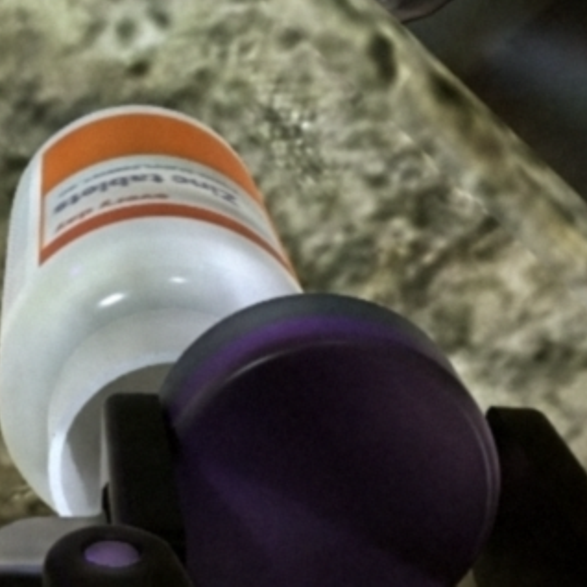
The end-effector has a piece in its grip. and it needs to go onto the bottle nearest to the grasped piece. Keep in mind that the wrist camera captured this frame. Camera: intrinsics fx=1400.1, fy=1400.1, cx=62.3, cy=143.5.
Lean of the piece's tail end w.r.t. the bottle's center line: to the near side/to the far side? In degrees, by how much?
1° to the near side
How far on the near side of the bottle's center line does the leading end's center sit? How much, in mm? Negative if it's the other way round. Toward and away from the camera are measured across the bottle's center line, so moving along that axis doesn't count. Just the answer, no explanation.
+6.8
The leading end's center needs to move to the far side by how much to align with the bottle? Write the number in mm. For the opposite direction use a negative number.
+6.8
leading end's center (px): [307, 442]
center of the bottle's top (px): [175, 468]
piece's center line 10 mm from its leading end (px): [322, 483]
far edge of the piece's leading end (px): [341, 581]
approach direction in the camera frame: [-0.01, -0.27, 0.96]
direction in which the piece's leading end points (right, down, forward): [0.00, -0.26, 0.97]
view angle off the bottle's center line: 29°
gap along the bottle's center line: 13.7 mm
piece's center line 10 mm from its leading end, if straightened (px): [322, 484]
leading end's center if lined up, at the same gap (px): [185, 523]
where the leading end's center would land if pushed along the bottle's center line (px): [289, 393]
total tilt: 1°
